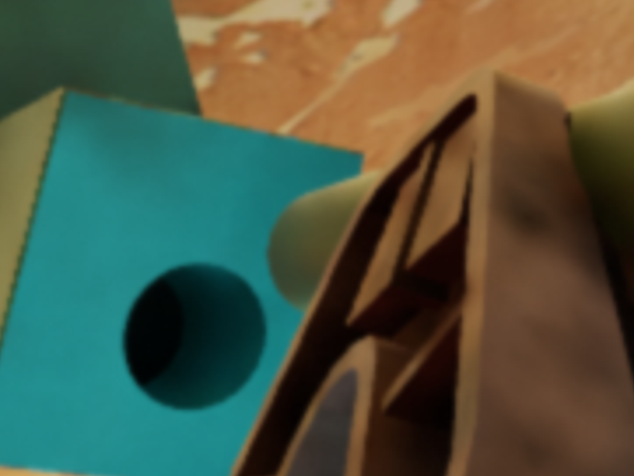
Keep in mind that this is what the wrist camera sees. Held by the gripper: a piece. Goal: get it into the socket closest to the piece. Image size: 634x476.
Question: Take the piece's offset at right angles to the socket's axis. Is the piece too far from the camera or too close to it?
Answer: Too far from the camera, by 5 mm.
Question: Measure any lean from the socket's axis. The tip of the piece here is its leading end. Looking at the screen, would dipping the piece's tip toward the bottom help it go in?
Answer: No
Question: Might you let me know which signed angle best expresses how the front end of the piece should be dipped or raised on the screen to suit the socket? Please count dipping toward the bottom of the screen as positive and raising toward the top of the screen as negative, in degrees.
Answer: -2.7°
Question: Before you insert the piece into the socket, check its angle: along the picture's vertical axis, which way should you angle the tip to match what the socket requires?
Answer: Up
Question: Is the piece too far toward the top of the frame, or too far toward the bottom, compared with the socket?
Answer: Too far toward the top
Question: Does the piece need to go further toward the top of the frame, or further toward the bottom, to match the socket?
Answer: Further toward the bottom
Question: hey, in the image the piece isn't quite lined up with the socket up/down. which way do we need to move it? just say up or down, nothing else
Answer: down
